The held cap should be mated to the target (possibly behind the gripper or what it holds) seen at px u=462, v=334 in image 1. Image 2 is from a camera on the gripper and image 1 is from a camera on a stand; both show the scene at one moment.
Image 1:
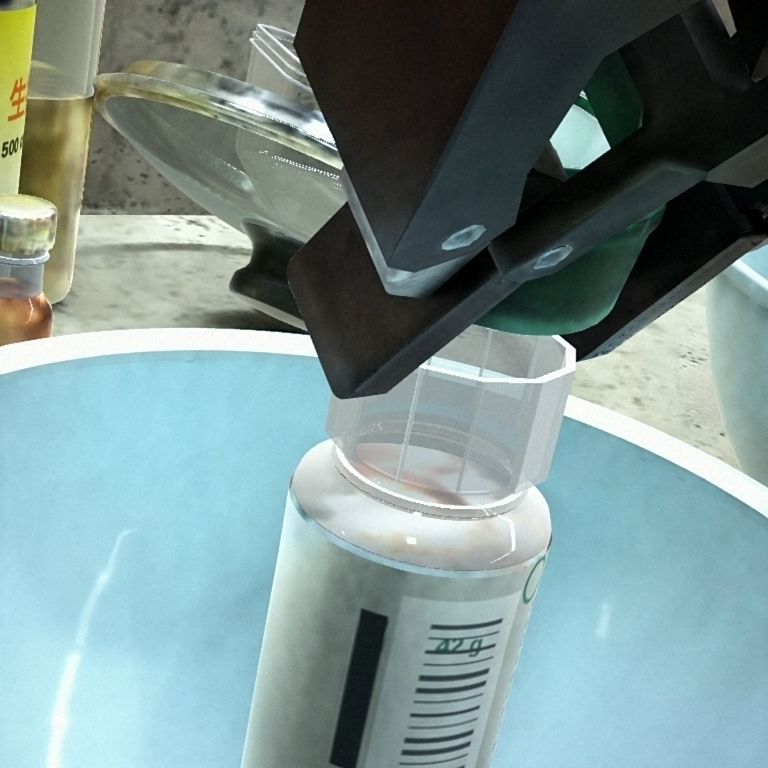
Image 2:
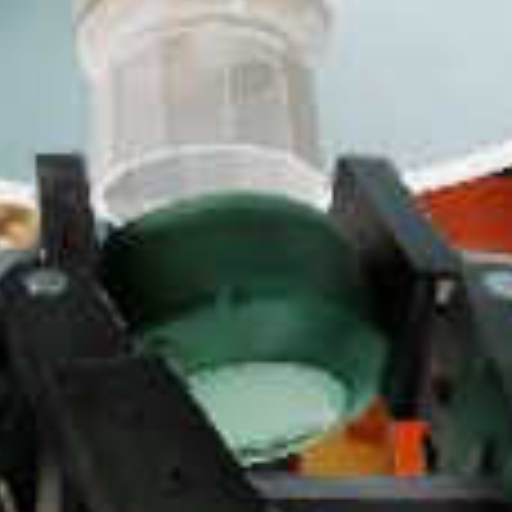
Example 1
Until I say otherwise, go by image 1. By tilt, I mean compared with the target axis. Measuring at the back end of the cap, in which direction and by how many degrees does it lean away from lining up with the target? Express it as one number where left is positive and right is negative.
-8°
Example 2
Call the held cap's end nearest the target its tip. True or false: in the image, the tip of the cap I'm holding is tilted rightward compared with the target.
False
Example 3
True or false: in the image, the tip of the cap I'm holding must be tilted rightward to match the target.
True
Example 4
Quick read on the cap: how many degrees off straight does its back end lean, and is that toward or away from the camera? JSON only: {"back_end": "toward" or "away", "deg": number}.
{"back_end": "toward", "deg": 14}
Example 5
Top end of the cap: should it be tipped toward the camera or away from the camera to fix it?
away
